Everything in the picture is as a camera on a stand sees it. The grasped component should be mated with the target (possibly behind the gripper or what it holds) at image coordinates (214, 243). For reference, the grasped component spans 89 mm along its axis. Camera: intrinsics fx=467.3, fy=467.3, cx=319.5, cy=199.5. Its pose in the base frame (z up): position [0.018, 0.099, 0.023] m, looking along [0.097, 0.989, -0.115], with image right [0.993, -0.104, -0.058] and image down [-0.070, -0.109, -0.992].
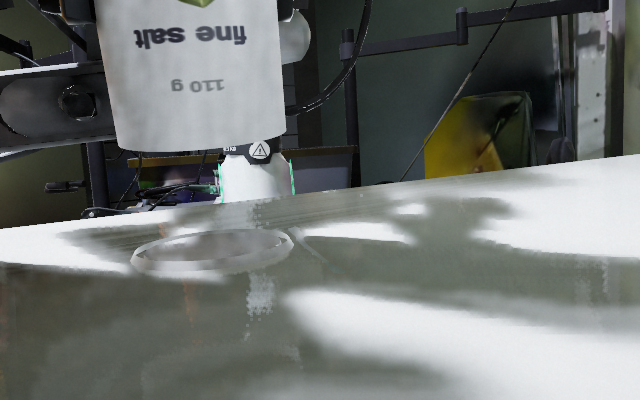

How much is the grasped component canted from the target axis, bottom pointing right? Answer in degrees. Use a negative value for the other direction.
2

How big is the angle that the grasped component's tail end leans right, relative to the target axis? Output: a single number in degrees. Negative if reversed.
-2

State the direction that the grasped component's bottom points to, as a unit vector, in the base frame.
[0.02, 0.18, -0.98]

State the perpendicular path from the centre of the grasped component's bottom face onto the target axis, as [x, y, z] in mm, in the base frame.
[0.0, -0.5, 0.0]

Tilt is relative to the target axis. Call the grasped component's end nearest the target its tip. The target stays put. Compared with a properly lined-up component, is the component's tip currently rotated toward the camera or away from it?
The tip is rotated 10° away from the camera.

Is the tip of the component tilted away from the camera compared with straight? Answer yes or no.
yes

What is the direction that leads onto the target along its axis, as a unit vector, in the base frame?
[0.00, 0.00, -1.00]
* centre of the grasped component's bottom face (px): (205, 135)
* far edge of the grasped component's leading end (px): (203, 125)
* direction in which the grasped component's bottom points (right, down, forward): [0.05, 0.95, 0.29]
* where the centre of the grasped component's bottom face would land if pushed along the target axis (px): (214, 243)
